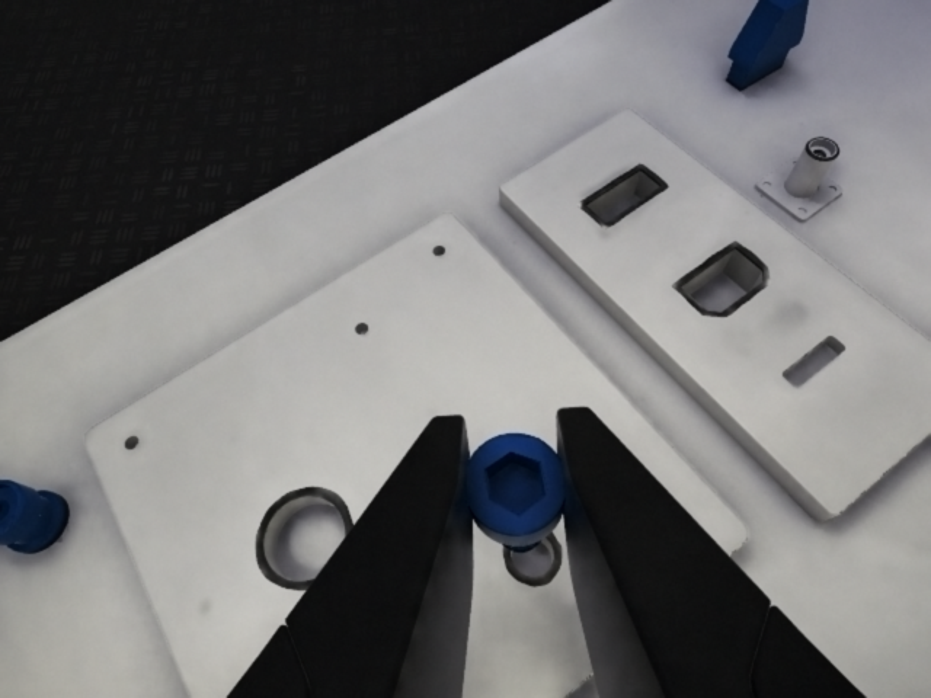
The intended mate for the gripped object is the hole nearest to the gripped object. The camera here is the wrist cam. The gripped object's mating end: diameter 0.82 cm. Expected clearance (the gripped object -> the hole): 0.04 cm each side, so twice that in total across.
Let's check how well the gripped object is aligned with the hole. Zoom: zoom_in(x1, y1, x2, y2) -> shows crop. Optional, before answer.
zoom_in(460, 460, 610, 610)
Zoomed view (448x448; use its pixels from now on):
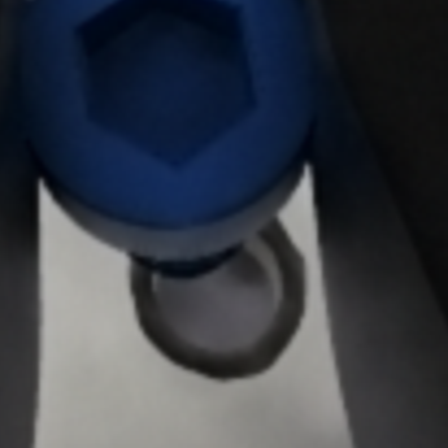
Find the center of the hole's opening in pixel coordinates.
(217, 282)
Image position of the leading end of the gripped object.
(178, 200)
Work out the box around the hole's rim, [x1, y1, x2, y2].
[153, 216, 282, 350]
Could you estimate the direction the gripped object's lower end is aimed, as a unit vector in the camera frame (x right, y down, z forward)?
[0.10, 0.46, 0.88]
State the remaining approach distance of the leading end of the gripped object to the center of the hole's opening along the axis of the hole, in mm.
Unclear from nearly end-on: roughly 19 to 33 mm. A side view would settle it.
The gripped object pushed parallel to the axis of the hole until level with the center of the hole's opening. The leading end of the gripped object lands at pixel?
(177, 285)
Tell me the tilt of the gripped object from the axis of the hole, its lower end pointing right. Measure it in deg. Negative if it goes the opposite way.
1
